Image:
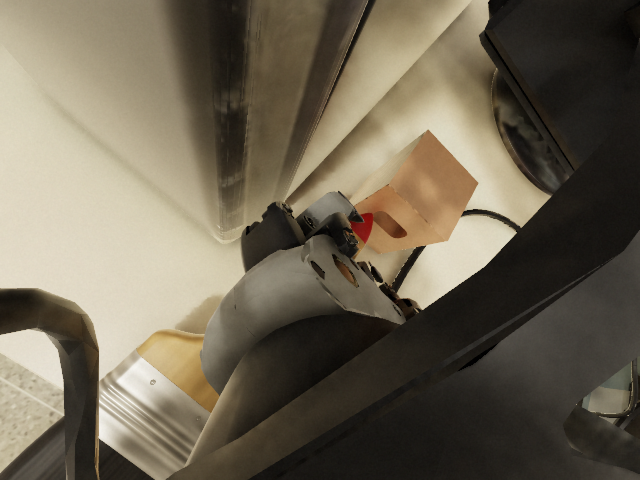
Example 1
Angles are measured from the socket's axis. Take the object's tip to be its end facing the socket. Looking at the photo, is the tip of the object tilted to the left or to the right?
To the right.
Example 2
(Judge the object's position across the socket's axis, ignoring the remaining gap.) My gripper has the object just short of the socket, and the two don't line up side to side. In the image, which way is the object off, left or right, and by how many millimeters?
Left, 16 mm
